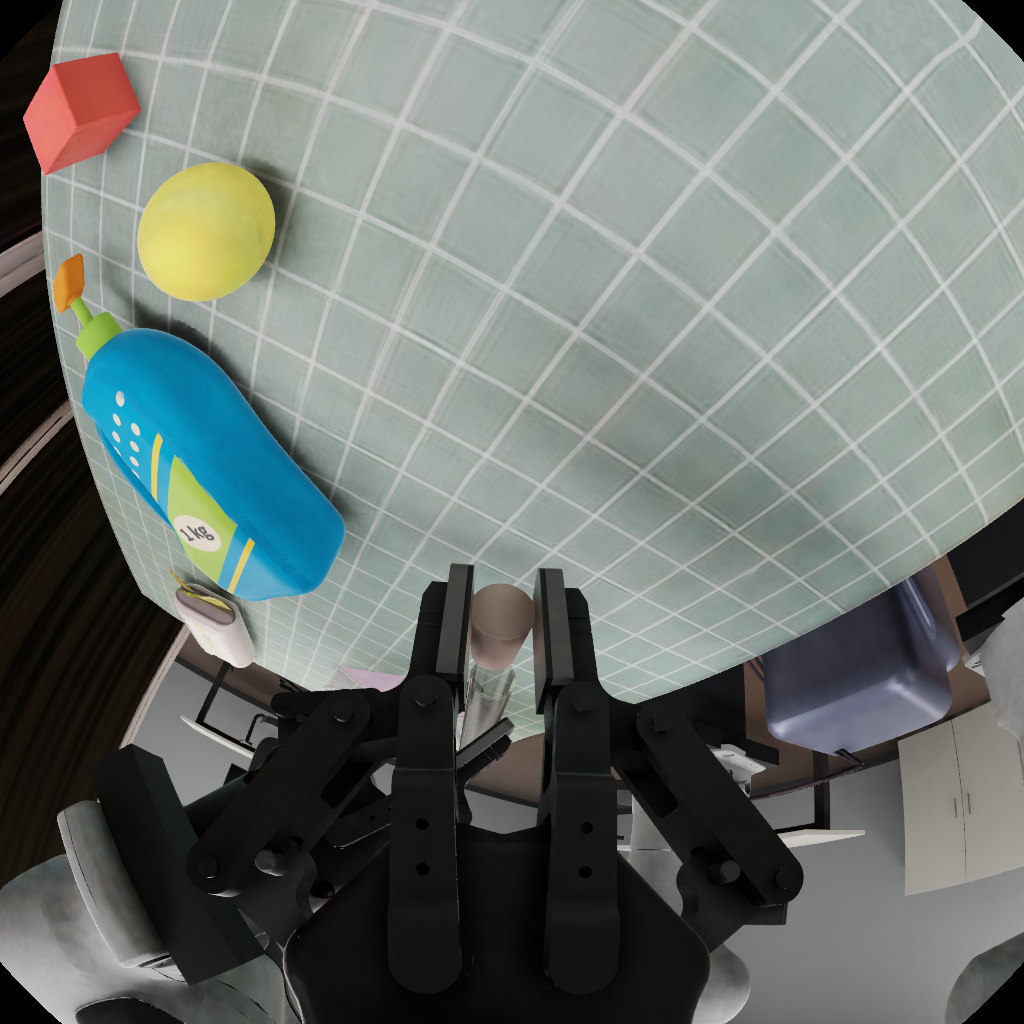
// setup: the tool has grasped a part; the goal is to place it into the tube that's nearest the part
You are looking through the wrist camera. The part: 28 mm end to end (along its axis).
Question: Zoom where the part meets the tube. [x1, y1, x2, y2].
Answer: [400, 610, 570, 780]
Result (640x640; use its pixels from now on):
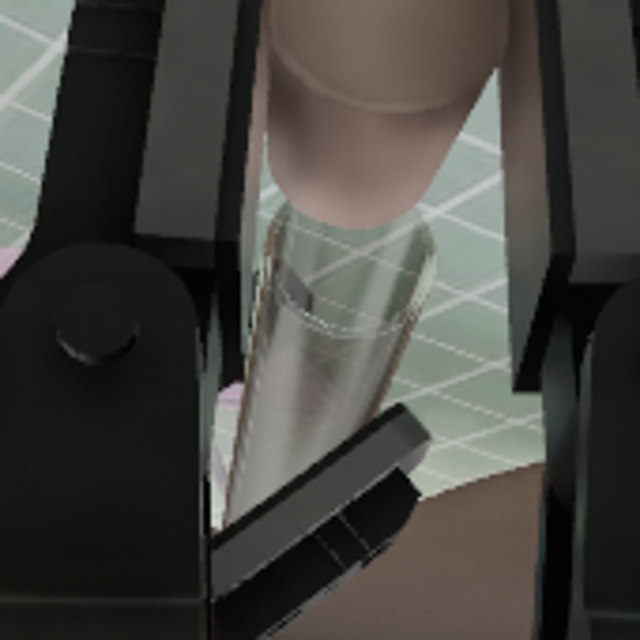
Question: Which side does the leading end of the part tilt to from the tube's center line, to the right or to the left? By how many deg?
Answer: 0 degrees
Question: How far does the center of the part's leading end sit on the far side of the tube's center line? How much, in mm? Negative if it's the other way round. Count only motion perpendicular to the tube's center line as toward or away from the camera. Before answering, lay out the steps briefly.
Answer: Leading end at [350, 153], tube at [350, 253]
Gap along the axis ≈ 35.8 mm
Pushed straight in, it lands at [319, 284]
Its miss has a component of 37.7 px nearer to the camera
Scale that way ≈ 8.45 px/mm
Offset = 37.7 / 8.45 = 4.5 mm
Answer: -4.5
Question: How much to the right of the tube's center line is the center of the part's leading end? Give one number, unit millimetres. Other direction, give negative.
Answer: -2.5
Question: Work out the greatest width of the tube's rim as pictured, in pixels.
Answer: 154 px
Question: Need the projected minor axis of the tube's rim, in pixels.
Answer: 139 px
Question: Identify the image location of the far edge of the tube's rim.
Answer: [368, 186]
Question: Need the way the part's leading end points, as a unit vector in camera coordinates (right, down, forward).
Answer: [-0.14, 0.68, 0.72]
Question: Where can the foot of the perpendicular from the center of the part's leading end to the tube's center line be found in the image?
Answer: [388, 118]
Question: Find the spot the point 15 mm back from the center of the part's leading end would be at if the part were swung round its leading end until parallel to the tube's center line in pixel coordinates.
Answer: [368, 82]
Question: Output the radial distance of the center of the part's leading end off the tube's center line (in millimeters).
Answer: 5.1 mm
